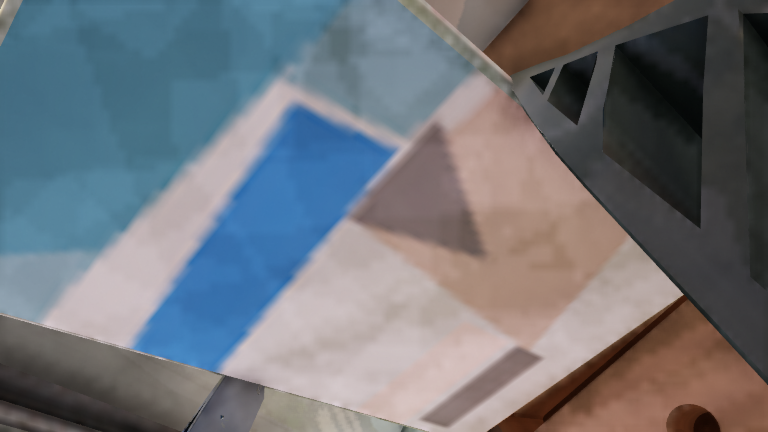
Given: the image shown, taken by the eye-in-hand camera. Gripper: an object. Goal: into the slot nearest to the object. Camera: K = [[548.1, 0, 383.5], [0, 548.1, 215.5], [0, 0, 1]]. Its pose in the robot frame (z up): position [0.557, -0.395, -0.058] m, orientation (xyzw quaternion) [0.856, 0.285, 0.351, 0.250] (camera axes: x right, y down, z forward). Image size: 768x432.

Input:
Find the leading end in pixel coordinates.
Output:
(574, 355)
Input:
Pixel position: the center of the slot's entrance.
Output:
(607, 338)
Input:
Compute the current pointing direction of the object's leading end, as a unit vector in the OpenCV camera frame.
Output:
[0.73, 0.41, 0.54]
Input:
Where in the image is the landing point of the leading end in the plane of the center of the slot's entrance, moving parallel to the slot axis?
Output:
(595, 363)
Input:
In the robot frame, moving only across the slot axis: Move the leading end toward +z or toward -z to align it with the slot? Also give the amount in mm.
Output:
2.4 mm -z
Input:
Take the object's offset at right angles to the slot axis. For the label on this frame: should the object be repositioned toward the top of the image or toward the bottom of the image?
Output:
Top
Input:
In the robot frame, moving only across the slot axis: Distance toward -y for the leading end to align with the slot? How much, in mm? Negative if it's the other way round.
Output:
-5.8
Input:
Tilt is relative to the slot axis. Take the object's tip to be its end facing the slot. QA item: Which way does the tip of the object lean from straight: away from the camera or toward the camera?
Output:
The tip leans 15° toward the camera.
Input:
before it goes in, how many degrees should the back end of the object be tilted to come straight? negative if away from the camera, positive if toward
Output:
+15°
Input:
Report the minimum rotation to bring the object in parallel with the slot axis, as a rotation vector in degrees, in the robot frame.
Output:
[0, 14, -4]
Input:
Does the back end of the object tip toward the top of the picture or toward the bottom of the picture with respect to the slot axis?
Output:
Up
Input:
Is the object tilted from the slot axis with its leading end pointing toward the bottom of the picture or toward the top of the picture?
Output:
Down
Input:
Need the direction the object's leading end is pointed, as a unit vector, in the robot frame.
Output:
[0.97, 0.07, 0.25]
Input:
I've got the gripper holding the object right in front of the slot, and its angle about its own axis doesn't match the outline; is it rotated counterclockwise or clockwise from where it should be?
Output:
It's rotated 8° clockwise from where it should be.
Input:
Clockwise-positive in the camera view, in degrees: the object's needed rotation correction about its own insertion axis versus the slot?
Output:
-8°
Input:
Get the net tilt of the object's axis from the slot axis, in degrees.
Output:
15
